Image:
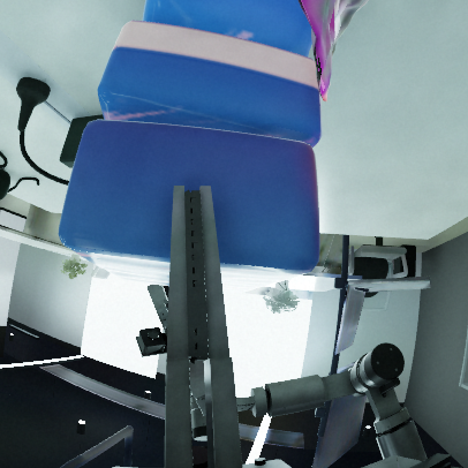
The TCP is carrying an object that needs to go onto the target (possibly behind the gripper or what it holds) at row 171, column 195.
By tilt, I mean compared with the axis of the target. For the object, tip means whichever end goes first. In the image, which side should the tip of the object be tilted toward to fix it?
Right
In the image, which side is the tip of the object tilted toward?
Left
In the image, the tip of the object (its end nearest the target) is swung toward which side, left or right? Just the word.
left
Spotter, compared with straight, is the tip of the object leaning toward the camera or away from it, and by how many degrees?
Away from the camera, 3.9°
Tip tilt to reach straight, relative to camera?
3.9° toward the camera.
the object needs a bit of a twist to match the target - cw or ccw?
cw
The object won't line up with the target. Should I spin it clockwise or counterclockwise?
Spin it 4.5° clockwise.
